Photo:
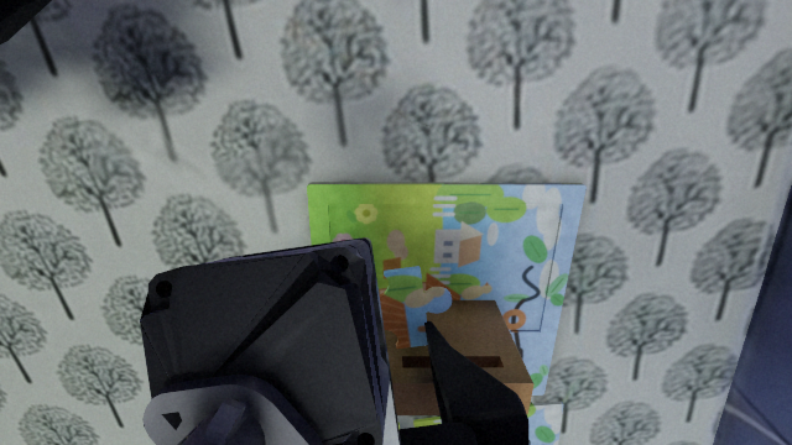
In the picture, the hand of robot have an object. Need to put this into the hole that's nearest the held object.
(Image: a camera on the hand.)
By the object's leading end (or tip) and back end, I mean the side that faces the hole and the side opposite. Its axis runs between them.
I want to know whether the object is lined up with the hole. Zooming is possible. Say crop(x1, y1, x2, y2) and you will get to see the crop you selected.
crop(230, 45, 630, 445)
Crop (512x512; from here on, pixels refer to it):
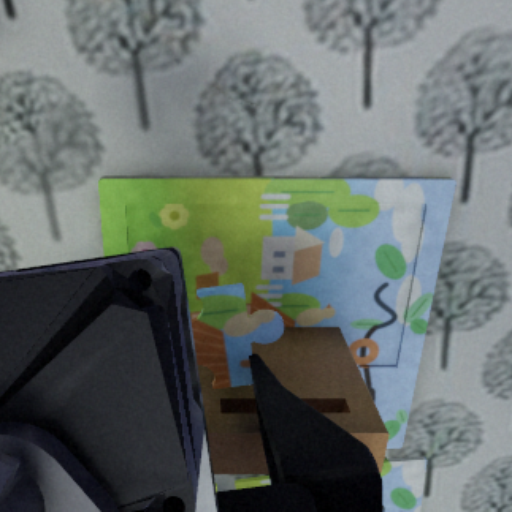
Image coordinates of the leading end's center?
[198, 389]
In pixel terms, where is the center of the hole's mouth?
[284, 405]
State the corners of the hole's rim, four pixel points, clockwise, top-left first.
[220, 398], [345, 398], [350, 413], [221, 413]
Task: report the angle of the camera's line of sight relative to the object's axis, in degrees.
48°
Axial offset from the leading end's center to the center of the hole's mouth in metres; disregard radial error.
0.006 m
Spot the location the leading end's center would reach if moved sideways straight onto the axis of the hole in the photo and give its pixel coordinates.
[286, 392]
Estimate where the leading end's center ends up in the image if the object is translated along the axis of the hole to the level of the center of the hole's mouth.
[198, 403]
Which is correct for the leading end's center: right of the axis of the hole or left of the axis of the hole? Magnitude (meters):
left, 0.032 m
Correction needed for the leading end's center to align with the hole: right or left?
right
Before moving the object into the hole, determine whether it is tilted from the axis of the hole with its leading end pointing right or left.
right
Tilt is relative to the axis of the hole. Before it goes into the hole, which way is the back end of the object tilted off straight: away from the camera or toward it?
The back end is tilted 3° toward the camera.
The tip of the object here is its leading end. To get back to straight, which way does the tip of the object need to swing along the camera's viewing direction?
Toward the camera
